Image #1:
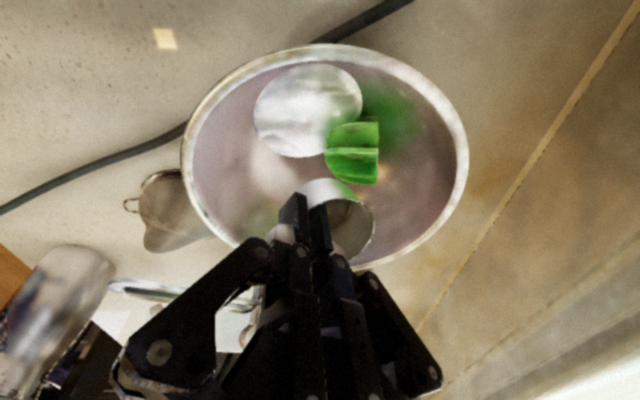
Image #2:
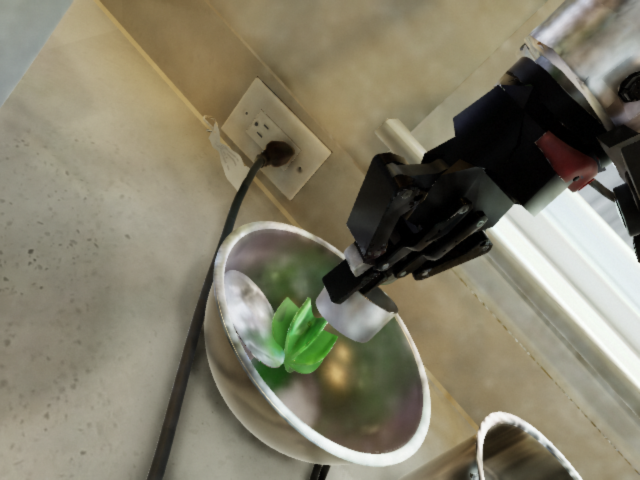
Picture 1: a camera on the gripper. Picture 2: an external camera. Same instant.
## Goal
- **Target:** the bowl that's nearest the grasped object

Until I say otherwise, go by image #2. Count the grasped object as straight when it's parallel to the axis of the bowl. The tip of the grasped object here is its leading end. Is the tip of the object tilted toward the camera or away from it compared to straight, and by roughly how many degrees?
Toward the camera, 13°

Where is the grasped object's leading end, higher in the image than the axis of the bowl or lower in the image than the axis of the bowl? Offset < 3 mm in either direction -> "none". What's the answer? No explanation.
none

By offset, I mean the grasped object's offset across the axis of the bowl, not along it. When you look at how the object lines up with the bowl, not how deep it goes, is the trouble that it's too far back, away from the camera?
No

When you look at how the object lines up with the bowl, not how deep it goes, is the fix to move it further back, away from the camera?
Yes

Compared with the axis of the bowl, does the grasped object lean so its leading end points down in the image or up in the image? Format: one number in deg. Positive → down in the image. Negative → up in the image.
11

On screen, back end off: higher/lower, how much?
Higher, 11°
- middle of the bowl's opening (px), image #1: (324, 198)
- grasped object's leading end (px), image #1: (321, 206)
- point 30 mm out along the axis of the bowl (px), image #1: (324, 229)
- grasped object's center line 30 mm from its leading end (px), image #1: (333, 233)
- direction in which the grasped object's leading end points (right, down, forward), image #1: [-0.25, -0.52, 0.82]
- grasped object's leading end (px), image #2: (341, 321)
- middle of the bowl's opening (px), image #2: (334, 325)
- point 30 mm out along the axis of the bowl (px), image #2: (362, 301)
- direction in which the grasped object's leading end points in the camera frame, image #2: [-0.59, 0.79, 0.20]
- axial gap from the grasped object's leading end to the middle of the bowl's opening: 8.3 mm
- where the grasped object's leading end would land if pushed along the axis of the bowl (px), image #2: (333, 327)
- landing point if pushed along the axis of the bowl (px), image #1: (321, 198)

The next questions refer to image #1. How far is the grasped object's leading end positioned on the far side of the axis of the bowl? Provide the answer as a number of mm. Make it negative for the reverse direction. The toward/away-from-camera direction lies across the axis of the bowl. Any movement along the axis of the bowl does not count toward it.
0.6

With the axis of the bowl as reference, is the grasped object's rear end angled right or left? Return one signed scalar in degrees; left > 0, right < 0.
-14

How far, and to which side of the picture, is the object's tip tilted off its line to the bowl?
14° to the left
